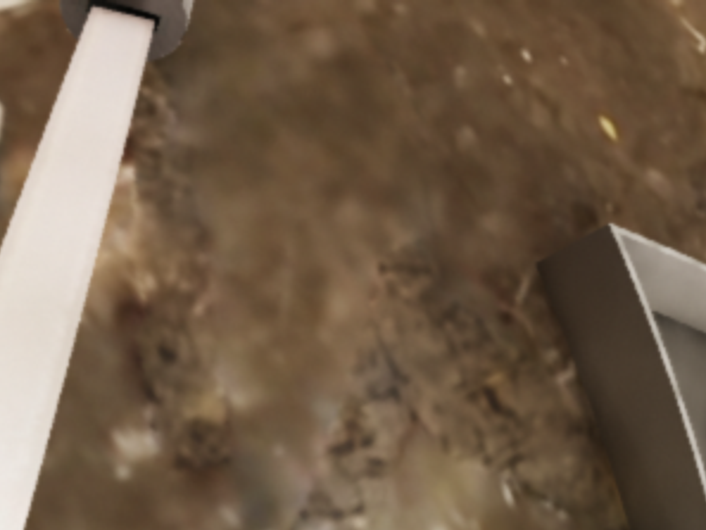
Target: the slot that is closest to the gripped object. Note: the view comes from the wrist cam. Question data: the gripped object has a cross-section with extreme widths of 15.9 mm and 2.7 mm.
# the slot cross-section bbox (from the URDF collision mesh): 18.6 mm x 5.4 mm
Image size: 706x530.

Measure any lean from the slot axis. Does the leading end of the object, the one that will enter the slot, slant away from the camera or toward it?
away
